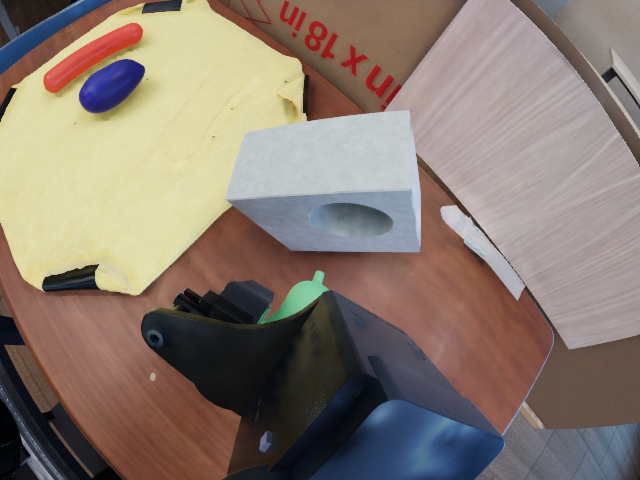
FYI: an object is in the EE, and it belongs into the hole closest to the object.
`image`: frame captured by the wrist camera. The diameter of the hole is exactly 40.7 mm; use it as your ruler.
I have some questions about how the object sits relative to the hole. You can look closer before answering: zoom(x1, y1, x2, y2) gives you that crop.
zoom(200, 140, 460, 400)
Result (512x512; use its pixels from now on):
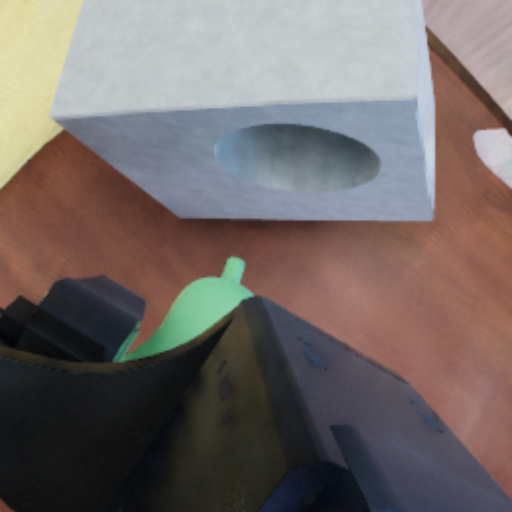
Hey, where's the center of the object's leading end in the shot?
(237, 259)
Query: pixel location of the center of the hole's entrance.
(296, 162)
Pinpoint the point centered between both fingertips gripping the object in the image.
(196, 376)
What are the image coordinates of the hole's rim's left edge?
(212, 152)
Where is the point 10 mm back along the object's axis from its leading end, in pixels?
(224, 298)
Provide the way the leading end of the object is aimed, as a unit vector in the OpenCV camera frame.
[0.31, -0.86, 0.41]
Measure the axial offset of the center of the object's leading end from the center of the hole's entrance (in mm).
24.4
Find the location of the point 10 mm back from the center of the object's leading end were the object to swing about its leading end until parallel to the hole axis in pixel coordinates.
(231, 301)
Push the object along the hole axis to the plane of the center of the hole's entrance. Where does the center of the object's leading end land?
(249, 164)
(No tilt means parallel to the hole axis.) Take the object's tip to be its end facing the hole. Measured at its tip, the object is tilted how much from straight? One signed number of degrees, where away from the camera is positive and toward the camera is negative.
+7°
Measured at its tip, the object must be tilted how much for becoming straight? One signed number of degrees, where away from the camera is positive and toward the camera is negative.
-7°
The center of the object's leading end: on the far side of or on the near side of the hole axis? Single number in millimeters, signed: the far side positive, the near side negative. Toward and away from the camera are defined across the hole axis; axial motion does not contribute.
+4.7
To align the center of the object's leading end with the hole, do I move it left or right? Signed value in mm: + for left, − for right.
-11.3
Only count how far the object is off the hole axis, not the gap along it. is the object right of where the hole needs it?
no
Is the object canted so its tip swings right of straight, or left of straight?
Right
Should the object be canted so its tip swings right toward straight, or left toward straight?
Left
